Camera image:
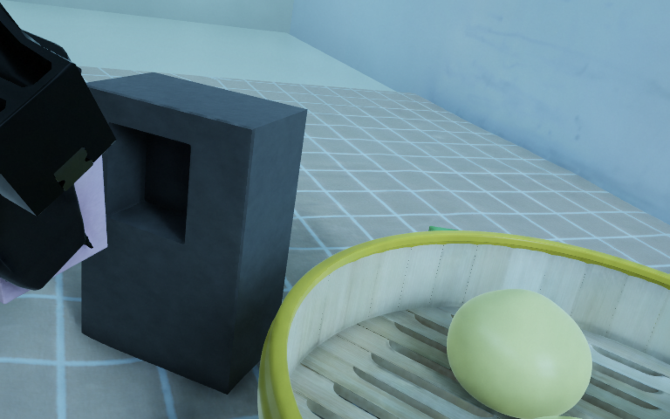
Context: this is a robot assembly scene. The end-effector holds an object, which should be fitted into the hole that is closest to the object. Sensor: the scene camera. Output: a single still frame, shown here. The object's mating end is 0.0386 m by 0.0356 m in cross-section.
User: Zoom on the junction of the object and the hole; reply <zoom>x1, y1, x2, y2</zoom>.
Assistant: <zoom>0, 30, 310, 340</zoom>
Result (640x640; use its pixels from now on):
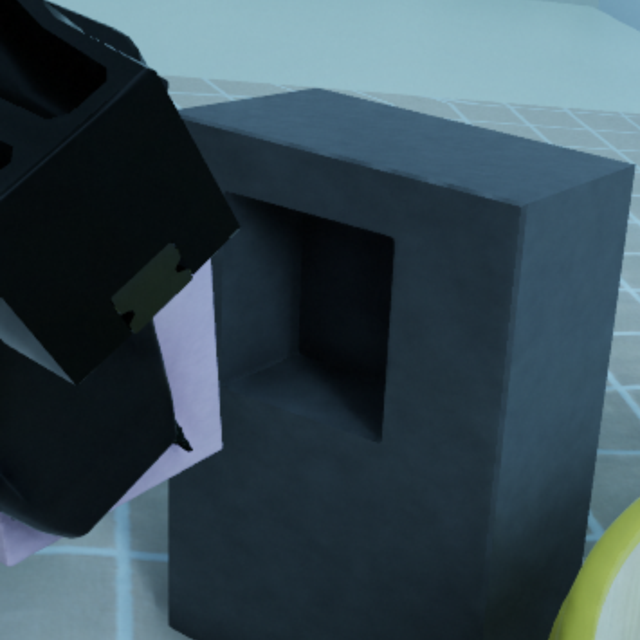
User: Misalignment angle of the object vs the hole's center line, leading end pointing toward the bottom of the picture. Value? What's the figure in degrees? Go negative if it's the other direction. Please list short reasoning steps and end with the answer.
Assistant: Leading end at [139, 307]
10 mm back along its center line: [85, 329]
If it were straight, that would be at [90, 324]
The difference has a component of 3.7 px toward the bottom of the picture
At about 6.67 px/mm, that's 3.7 / 6.67 = 0.6 mm
Its back end leans asin(0.6 / 10) = 3° that way, so its leading end points toward the top of the picture
So: -3
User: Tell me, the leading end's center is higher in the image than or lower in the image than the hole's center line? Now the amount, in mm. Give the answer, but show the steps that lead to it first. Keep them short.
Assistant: Leading end at [139, 307], hole at [303, 318]
Gap along the axis ≈ 36.0 mm
Pushed straight in, it lands at [286, 259]
Its miss has a component of 60.7 px toward the top of the picture
Scale that way ≈ 5.5 px/mm
Offset = 60.7 / 5.5 = 11.0 mm
So: Higher, 11.0 mm
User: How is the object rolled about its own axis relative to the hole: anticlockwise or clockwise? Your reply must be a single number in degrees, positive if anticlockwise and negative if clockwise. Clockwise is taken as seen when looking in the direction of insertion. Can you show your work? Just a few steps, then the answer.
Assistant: Across its leading end, its midline runs from [131, 197] to [147, 408]
Matched to the hole, that would run from [125, 195] to [153, 411]
So it's rolled about 4° clockwise
So: -4
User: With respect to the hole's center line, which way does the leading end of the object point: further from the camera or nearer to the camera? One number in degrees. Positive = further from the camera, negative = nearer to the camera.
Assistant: -10
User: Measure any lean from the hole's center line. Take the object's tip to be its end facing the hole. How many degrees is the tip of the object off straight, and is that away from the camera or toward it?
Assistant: 10°, toward the camera
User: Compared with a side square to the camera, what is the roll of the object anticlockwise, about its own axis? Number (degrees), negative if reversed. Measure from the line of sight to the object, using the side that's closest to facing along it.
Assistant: -35
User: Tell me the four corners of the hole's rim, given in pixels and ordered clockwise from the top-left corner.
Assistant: [223, 190], [395, 237], [381, 443], [220, 389]
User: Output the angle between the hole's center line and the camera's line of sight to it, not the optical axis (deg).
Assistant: 42°
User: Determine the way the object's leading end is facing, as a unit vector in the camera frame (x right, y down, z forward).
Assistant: [0.50, -0.38, 0.78]
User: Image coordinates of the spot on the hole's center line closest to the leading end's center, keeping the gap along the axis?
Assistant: [160, 374]
